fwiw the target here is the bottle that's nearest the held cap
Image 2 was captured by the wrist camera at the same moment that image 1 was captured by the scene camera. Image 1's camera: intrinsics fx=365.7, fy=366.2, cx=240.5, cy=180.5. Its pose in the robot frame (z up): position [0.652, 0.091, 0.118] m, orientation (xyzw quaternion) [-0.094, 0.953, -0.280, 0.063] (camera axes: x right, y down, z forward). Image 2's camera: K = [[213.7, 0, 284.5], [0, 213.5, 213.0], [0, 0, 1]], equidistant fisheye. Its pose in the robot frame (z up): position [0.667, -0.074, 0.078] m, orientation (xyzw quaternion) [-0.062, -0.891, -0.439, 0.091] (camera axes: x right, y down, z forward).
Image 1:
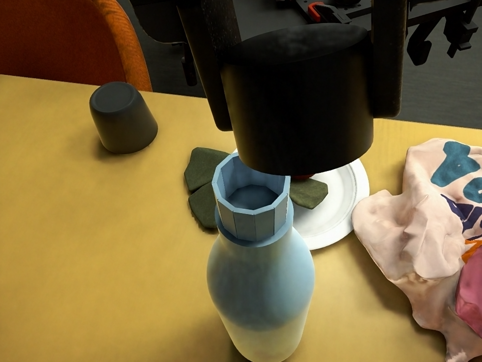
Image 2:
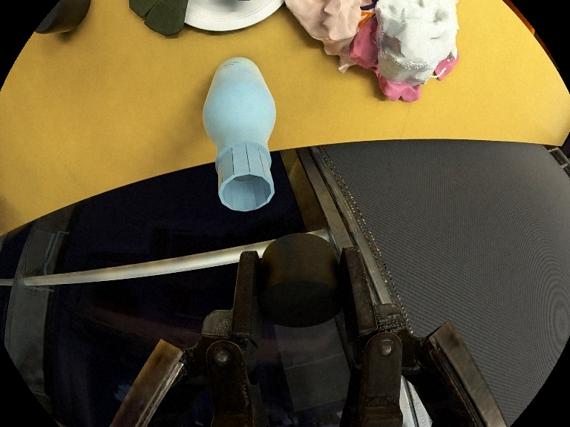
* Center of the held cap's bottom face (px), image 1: (303,140)
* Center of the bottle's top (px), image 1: (250,179)
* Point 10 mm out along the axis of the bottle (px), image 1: (249,165)
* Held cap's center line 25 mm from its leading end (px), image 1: (293,51)
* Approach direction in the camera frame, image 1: [0.07, 0.55, 0.84]
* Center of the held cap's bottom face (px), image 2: (299,263)
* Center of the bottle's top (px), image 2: (246,193)
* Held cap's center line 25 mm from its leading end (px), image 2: (301,304)
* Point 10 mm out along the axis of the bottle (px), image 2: (248,206)
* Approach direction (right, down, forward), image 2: [-0.22, -0.77, 0.60]
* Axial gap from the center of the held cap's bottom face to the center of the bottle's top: 42 mm
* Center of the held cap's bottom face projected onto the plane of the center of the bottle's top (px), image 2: (281,200)
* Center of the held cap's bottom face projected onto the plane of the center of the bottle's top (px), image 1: (294,211)
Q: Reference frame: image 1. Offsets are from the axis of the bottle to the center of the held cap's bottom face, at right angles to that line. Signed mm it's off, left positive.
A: -17 mm
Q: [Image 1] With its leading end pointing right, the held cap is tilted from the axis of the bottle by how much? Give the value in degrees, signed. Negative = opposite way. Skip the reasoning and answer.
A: 8.3
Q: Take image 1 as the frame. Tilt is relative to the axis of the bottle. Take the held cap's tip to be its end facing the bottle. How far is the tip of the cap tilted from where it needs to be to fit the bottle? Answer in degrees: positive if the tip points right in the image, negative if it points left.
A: +8.3°
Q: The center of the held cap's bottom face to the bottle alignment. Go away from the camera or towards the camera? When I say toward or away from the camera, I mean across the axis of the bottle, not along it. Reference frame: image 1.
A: Away
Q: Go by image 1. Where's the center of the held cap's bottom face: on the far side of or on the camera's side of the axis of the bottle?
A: Camera's side
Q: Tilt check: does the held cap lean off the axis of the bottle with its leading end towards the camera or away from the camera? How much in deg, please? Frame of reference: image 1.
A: Towards, 23.8 degrees
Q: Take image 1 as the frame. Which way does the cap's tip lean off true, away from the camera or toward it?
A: Toward
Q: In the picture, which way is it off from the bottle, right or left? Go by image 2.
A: right
